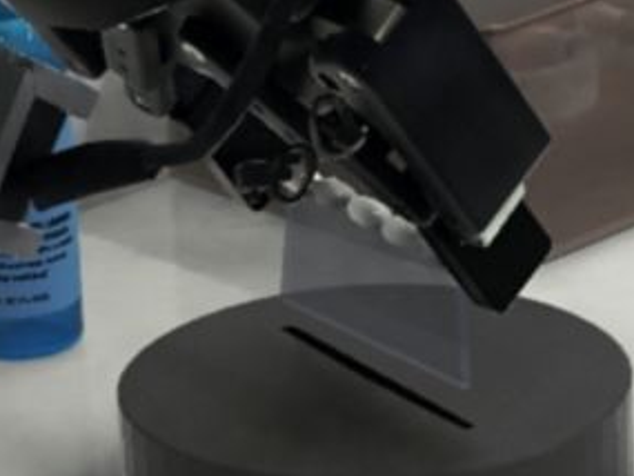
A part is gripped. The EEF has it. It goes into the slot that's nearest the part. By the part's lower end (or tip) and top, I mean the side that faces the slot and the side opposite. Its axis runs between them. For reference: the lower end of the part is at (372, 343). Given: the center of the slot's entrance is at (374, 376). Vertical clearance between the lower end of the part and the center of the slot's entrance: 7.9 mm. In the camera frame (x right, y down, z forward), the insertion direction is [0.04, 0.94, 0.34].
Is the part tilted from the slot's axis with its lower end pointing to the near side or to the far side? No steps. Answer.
near side

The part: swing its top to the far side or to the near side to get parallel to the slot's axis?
near side
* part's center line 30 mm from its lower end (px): (368, 219)
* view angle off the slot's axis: 67.5 degrees
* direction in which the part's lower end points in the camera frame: [0.03, 0.95, 0.31]
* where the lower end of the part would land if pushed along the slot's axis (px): (373, 375)
